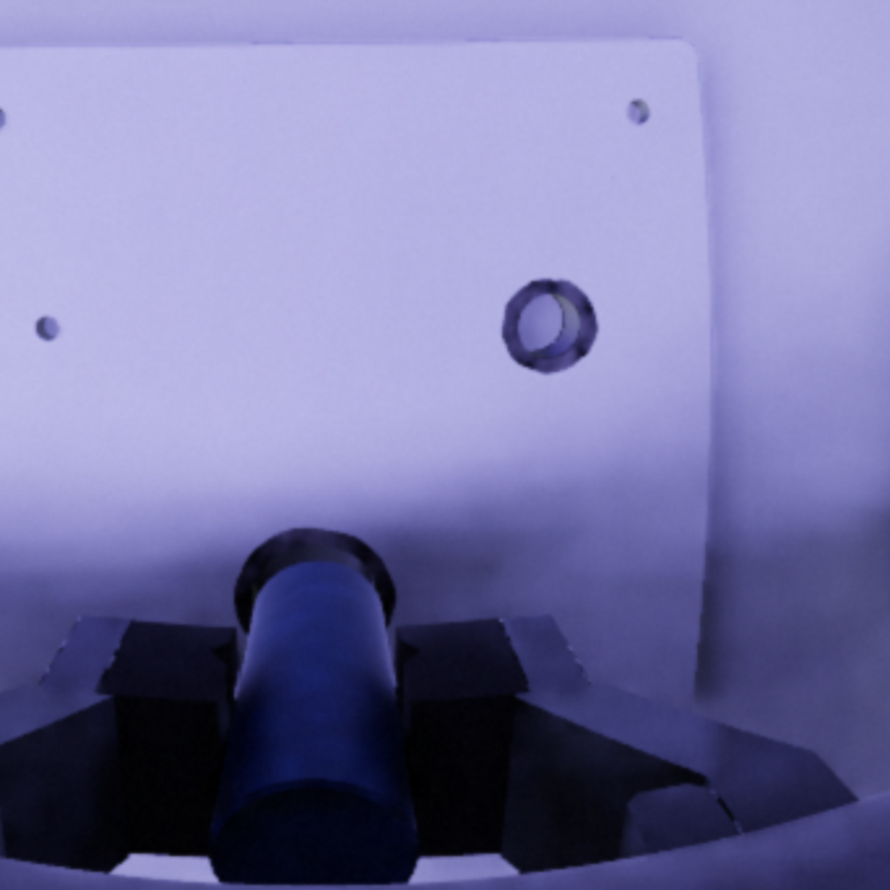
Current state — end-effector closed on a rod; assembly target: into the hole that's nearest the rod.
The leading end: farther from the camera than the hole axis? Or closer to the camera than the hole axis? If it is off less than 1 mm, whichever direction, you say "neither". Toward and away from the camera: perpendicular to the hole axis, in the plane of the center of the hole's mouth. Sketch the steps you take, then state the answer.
Leading end at (318, 616), hole at (315, 600)
Gap along the axis ≈ 13.4 mm
Pushed straight in, it lands at (318, 578)
Its miss has a component of 22.3 px closer to the camera
Scale that way ≈ 6.48 px/mm
Offset = 22.3 / 6.48 = 3.4 mm
Answer: Closer

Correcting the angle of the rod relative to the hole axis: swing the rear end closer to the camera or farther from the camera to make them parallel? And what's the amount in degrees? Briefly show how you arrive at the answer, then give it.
If it were straight, the rod would be seen about 23° from end-on
It's seen about 24° from end-on
Its rear end leans 24 - 23 = 1° farther from the camera, so its leading end points closer to the camera
Answer: 1° closer
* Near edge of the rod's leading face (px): (318, 559)
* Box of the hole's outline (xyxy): [252, 544, 378, 654]
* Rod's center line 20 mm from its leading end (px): (316, 691)
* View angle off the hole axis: 23°
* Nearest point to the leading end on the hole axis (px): (314, 640)
